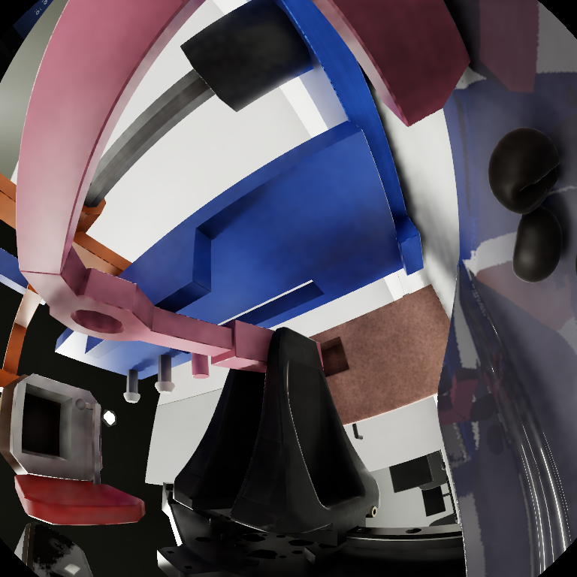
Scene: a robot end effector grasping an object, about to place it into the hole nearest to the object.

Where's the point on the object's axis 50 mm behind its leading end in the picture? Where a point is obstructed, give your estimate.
[226, 344]
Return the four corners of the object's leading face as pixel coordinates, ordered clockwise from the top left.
[295, 350], [320, 342], [324, 369], [298, 376]
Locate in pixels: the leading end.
[309, 359]
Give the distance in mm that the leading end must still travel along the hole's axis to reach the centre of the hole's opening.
15.2 mm
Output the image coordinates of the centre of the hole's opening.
[326, 359]
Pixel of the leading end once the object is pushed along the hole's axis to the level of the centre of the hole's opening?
[320, 365]
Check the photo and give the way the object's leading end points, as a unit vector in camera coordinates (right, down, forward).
[0.67, 0.30, 0.68]
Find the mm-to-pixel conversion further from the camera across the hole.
1.7
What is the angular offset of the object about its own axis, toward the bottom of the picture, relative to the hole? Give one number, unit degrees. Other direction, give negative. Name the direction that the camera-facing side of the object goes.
7.0
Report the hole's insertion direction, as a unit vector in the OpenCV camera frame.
[0.48, 0.42, 0.77]
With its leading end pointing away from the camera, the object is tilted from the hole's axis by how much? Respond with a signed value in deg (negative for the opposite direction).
-9.9
